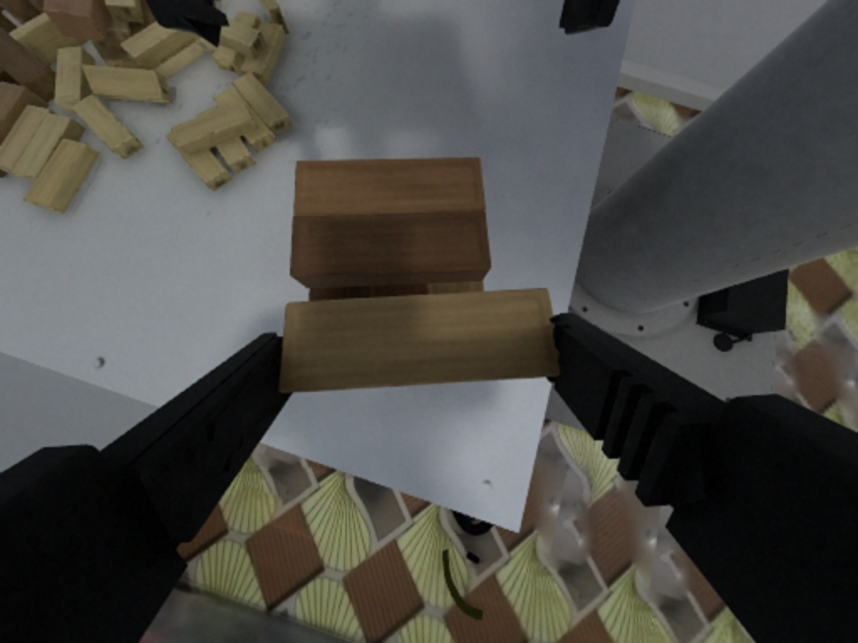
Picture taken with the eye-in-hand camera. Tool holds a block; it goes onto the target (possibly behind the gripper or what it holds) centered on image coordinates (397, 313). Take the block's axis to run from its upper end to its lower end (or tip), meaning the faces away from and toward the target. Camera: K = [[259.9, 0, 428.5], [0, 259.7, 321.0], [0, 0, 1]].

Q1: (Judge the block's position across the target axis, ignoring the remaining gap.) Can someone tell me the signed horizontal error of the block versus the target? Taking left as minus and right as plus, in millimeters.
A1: +8.7 mm

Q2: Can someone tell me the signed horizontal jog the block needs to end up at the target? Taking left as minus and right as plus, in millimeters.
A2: -8.7 mm

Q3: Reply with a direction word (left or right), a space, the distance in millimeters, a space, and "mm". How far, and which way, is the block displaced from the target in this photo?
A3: right 8.7 mm

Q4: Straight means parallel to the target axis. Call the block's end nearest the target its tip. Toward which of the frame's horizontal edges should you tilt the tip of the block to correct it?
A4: Toward the top edge

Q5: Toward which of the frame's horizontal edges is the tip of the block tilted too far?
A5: Toward the bottom edge

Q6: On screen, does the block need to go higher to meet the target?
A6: Yes
